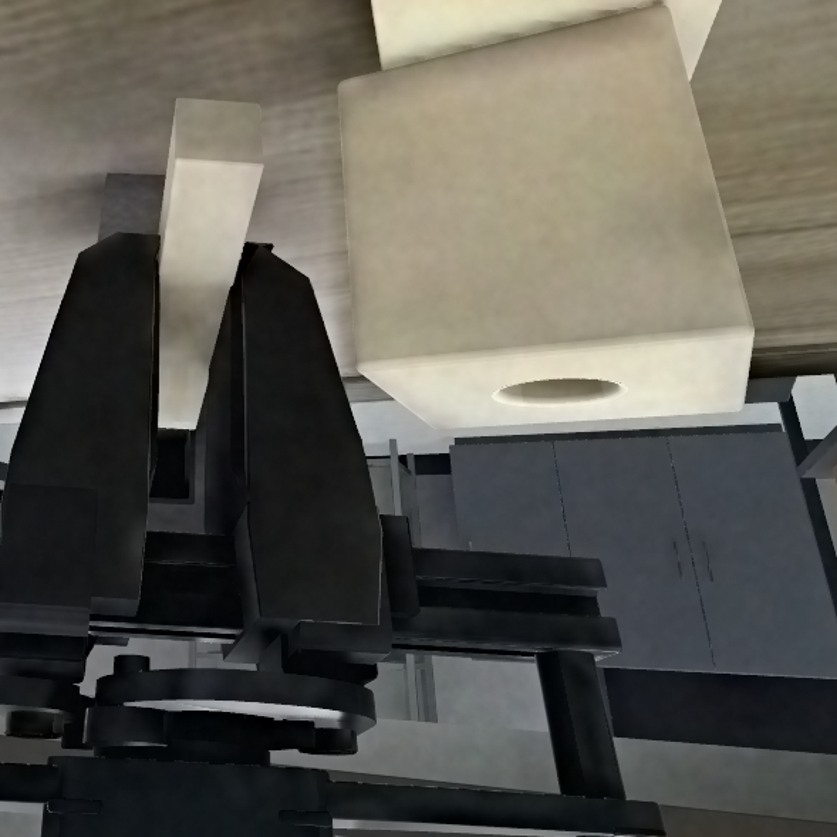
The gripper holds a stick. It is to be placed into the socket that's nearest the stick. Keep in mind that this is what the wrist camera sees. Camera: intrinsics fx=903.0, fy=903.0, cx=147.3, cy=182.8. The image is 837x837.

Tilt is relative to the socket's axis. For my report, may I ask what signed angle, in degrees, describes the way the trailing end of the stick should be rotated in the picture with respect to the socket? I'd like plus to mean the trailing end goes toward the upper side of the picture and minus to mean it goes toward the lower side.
-14°

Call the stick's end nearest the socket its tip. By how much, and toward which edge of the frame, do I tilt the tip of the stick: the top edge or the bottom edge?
14° toward the top edge

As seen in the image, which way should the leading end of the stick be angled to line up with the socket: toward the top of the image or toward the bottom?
top

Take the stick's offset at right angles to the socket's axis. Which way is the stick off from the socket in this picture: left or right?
right

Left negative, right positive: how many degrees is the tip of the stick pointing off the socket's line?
-3°

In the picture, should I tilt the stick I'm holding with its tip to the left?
No

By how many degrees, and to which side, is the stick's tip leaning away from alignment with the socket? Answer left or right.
3 degrees, left

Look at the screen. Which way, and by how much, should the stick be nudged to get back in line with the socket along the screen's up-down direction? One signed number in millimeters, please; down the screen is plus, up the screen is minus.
+9.5 mm

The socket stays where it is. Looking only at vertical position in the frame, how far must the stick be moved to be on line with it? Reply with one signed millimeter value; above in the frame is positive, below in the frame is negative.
-9.5 mm
